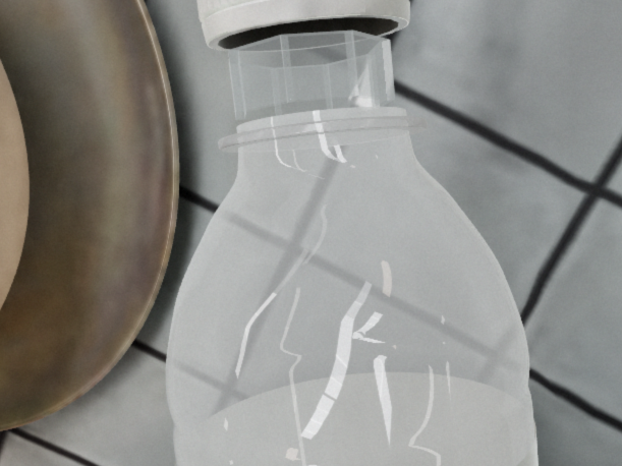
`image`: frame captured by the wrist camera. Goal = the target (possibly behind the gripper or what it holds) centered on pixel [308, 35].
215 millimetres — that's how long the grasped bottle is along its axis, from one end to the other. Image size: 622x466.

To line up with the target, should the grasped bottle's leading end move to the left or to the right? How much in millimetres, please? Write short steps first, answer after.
Leading end at (307, 52), target at (308, 35)
Gap along the axis ≈ 2.0 mm
Pushed straight in, it lands at (305, 37)
Its miss has a component of 3.5 px to the left
Scale that way ≈ 6.91 px/mm
Offset = 3.5 / 6.91 = 0.5 mm
Answer: Right, 0.5 mm

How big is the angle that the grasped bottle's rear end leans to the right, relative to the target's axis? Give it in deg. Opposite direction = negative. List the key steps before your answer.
Leading end at (307, 52)
50 mm back along its center line: (342, 379)
If it were straight, that would be at (344, 369)
The difference has a component of 3.6 px to the left
At about 6.16 px/mm, that's 3.6 / 6.16 = 0.6 mm
Its rear end leans asin(0.6 / 50) = 1° that way, so its leading end points to the right
Answer: -1

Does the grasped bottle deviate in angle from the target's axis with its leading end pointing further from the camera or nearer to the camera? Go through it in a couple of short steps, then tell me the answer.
If it were straight, the grasped bottle would be seen about 83° from end-on
It's seen about 78° from end-on
Its rear end leans 83 - 78 = 5° nearer to the camera, so its leading end points further from the camera
Answer: Further

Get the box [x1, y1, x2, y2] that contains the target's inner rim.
[217, 17, 397, 50]

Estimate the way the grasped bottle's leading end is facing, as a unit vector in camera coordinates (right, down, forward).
[-0.10, -0.98, -0.15]

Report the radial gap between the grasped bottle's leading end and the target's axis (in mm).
1.6 mm
